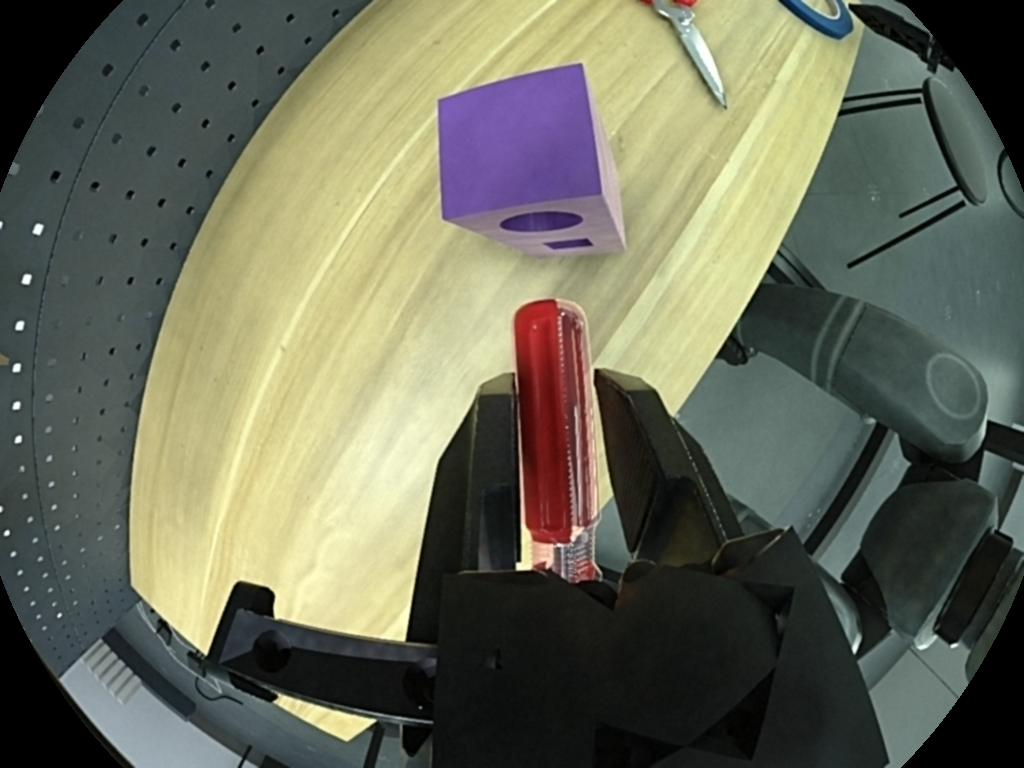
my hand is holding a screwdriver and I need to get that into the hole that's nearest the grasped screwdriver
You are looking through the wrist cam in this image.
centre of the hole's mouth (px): (541,222)
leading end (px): (547,306)
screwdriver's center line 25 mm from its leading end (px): (553,391)
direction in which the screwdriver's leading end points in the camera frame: [-0.06, -0.99, 0.12]
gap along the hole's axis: 25 mm
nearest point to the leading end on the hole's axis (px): (547,305)

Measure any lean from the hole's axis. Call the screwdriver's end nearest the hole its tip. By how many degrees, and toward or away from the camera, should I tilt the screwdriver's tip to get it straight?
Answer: 17 degrees, toward the camera.

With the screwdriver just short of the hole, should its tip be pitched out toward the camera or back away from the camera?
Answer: Out toward the camera

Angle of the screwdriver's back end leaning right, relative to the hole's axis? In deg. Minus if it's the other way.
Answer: 1
